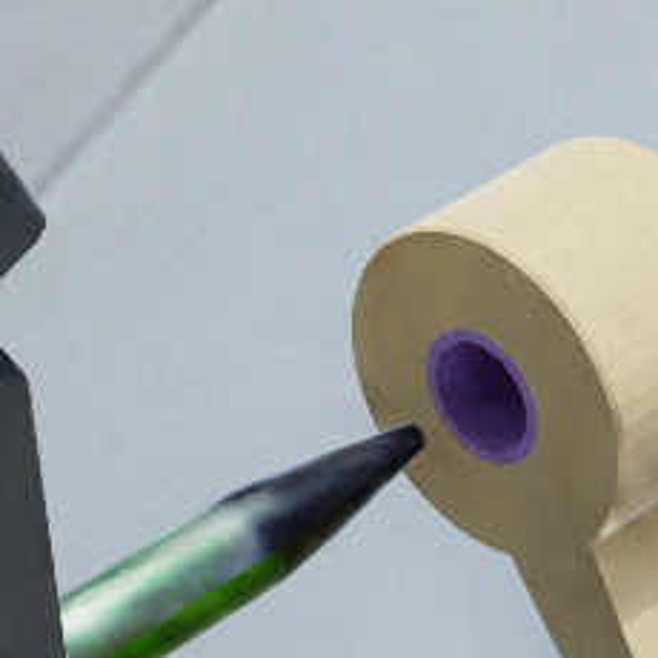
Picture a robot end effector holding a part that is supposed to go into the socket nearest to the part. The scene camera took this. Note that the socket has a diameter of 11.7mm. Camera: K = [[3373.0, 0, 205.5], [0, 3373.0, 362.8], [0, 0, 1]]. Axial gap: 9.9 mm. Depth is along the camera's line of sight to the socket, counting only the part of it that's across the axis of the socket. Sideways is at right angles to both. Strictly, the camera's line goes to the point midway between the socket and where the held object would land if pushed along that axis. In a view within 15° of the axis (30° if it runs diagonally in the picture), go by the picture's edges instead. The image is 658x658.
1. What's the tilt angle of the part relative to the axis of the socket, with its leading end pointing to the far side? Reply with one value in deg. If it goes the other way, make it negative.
-6
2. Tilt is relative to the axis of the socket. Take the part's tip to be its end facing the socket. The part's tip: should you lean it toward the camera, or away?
away
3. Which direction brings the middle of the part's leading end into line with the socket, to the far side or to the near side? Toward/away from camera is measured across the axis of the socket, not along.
Far side
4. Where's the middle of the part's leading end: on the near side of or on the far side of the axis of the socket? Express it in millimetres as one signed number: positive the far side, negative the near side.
-2.6
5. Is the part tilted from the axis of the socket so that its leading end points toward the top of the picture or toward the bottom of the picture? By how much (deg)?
Up, 1°
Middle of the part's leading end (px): (422, 431)
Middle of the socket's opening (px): (480, 397)
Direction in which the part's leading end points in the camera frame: [0.76, -0.45, 0.48]
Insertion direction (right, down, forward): [0.72, -0.41, 0.56]
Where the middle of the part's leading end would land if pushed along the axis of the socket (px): (494, 388)
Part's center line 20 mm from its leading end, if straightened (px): (270, 524)
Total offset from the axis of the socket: 2.6 mm
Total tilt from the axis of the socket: 6°
